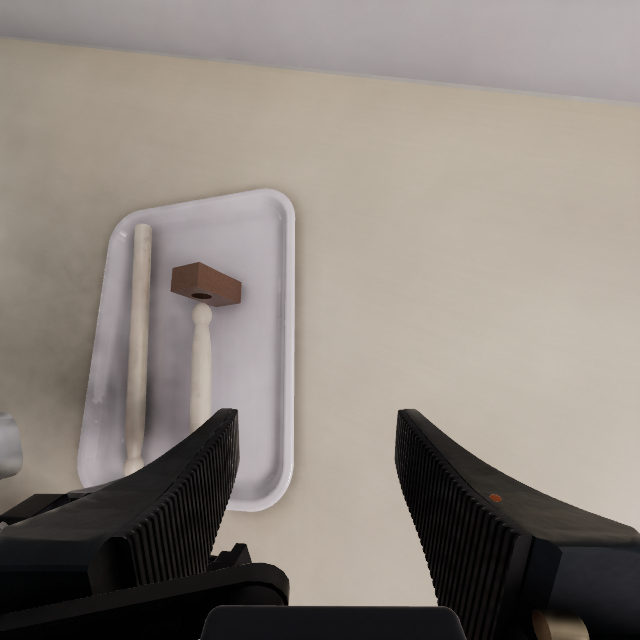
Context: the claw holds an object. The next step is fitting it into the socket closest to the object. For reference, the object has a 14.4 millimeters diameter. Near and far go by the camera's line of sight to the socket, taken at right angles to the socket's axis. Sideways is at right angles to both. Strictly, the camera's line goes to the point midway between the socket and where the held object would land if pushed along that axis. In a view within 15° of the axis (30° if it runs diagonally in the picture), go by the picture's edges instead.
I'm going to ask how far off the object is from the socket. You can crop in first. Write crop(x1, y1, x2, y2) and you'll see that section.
crop(150, 260, 250, 360)
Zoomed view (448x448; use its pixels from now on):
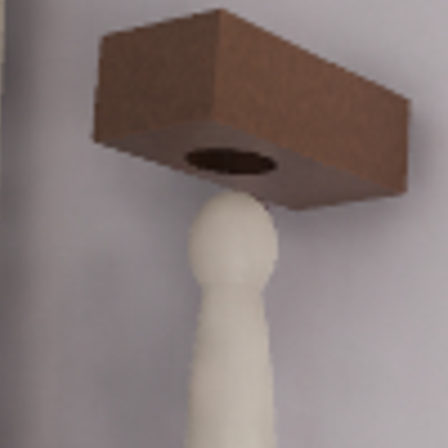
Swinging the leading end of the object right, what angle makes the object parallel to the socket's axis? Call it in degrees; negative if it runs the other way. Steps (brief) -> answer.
Leading end at [233, 192]
30 mm back along its center line: [231, 362]
If it were straight, that would be at [221, 363]
The difference has a component of 10.6 px right
At about 6.31 px/mm, that's 10.6 / 6.31 = 1.7 mm
Its rear end leans asin(1.7 / 30) = 3° that way, so its leading end points left
=> 3
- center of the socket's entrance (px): [231, 162]
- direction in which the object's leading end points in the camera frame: [-0.08, -0.96, 0.25]
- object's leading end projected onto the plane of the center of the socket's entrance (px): [236, 155]
